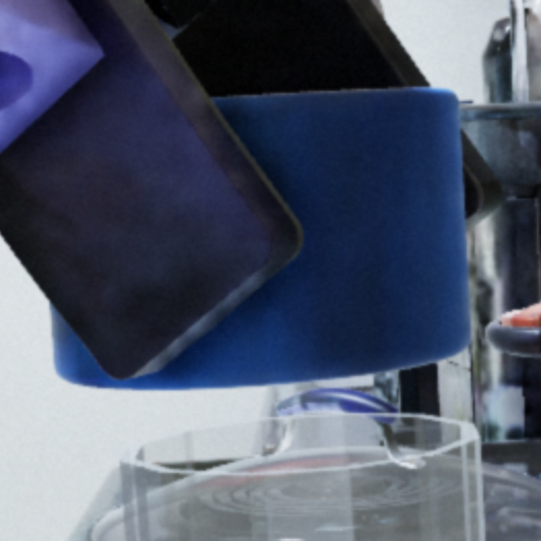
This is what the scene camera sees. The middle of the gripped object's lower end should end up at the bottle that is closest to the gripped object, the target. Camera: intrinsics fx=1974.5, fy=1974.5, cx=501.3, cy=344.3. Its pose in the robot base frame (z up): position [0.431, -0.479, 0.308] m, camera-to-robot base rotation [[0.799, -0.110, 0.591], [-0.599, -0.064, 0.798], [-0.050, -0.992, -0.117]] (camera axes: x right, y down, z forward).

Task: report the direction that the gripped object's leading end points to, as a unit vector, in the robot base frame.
[0.00, -0.01, -1.00]
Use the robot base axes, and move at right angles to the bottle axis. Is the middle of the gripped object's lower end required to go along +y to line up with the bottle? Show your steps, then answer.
Move right ≈ 3.0 mm, along [0.87, -0.50, 0.00]
Move to the far side ≈ -3.1 mm, along [0.50, 0.87, 0.00]
y: 3.0 × -0.5 + -3.1 × 0.87 = -4.2 mm
Answer: No
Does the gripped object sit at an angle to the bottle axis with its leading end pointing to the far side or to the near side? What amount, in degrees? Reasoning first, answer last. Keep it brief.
If it were straight, the gripped object would be seen about 83° from end-on
It's seen about 84° from end-on
Its tail end leans 84 - 83 = 1° to the far side, so its leading end points to the near side
Answer: 1° to the near side
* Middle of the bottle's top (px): (301, 441)
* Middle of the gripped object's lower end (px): (266, 364)
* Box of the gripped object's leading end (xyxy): [55, 340, 471, 393]
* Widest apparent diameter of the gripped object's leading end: 416 px
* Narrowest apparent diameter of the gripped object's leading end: 45 px
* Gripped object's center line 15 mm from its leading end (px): (256, 216)
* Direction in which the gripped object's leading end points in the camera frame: [0.05, 0.99, 0.11]
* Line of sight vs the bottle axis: 81°
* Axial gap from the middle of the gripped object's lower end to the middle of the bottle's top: 7.6 mm
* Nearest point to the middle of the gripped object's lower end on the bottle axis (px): (296, 366)
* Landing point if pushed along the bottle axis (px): (270, 438)
